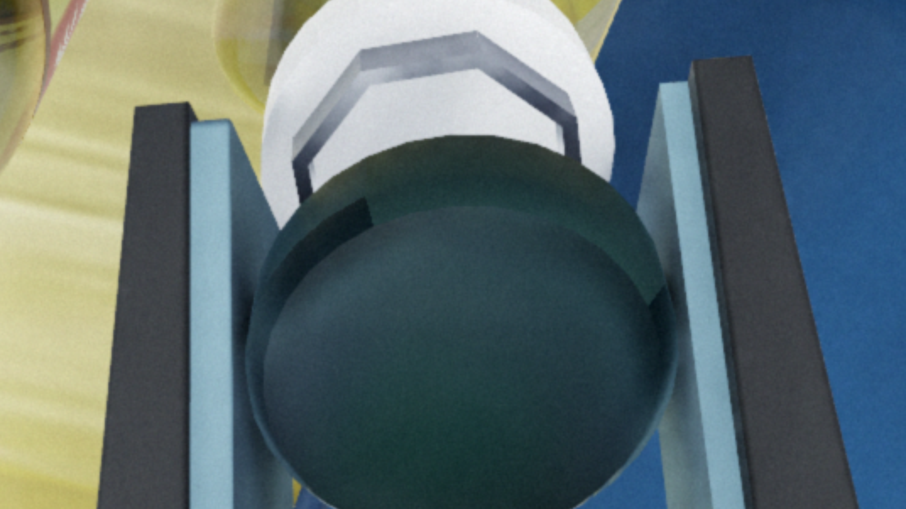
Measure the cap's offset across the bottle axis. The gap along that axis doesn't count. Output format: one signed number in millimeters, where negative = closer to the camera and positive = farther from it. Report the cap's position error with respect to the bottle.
1.9

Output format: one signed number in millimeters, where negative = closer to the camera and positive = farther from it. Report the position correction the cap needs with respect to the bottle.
-1.9

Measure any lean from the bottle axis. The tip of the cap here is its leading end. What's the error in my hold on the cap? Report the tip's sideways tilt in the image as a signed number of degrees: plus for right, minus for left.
3°

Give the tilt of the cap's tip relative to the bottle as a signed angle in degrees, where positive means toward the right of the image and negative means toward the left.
+3°

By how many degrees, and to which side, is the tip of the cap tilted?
3° to the right
